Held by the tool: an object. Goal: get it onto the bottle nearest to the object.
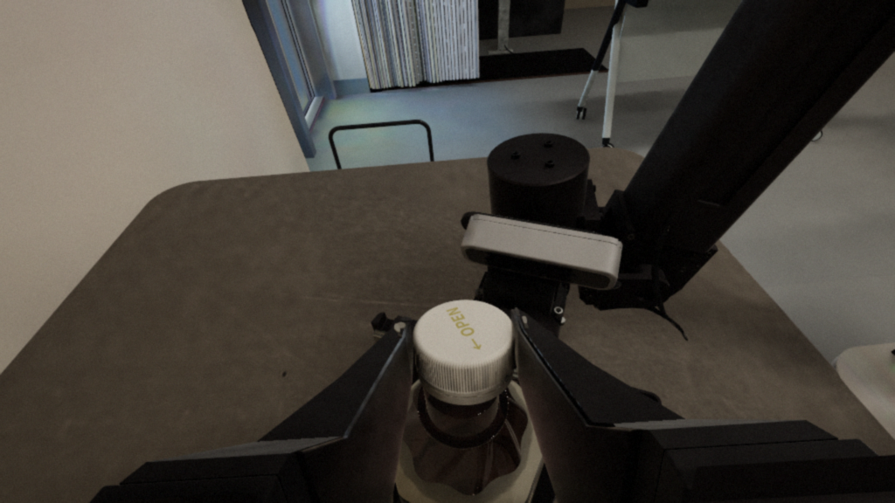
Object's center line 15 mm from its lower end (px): (463, 328)
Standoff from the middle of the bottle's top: 5.5 mm
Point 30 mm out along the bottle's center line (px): (457, 323)
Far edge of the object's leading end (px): (463, 333)
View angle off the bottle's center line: 29 degrees
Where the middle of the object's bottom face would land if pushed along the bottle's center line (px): (465, 374)
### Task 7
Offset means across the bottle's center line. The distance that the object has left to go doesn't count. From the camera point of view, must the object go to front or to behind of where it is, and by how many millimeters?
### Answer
To front, 1.8 mm
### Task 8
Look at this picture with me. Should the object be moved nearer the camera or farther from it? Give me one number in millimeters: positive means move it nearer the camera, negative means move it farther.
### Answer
+1.8 mm
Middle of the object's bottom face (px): (465, 365)
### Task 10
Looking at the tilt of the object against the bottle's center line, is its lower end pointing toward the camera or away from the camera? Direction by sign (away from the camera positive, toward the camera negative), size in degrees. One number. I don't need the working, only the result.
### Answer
-14
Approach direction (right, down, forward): [0.05, 0.73, 0.68]
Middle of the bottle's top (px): (461, 380)
